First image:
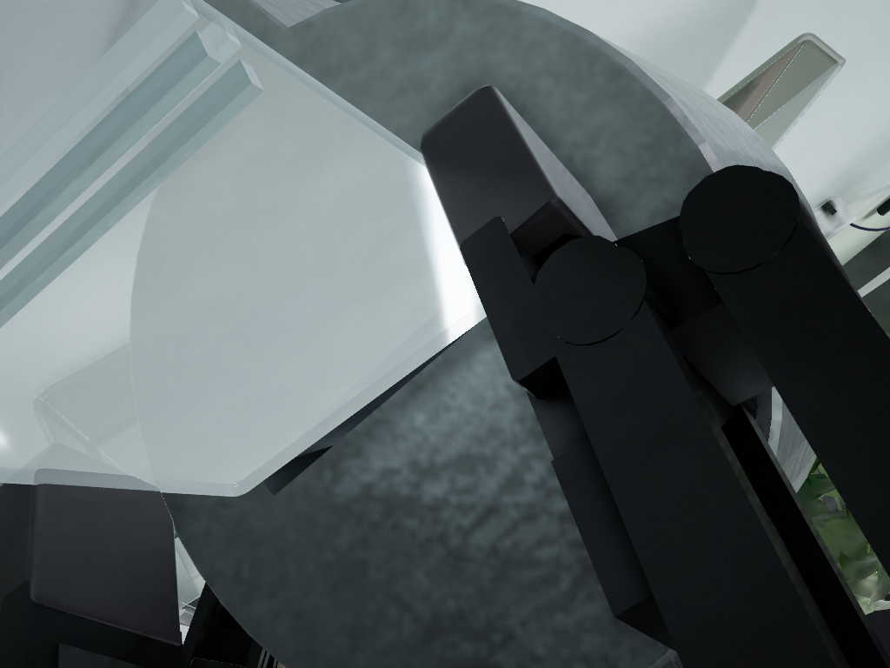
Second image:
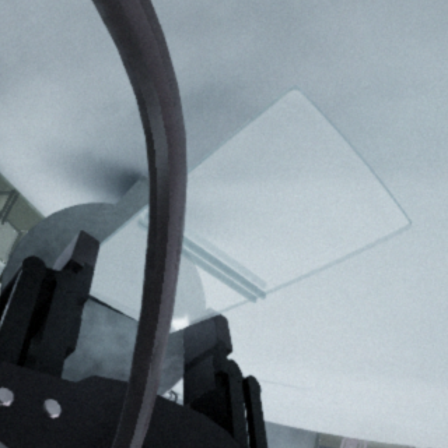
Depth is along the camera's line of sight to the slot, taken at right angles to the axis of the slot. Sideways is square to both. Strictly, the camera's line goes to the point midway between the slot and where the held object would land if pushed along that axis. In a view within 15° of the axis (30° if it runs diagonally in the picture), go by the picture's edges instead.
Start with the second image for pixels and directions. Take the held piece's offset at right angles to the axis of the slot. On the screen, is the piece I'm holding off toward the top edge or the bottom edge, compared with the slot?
bottom
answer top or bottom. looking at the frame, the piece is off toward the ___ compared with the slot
bottom
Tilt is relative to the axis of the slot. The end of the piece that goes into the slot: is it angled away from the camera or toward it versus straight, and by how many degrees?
Toward the camera, 15.7°
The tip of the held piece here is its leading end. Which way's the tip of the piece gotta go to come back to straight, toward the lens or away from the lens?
Away
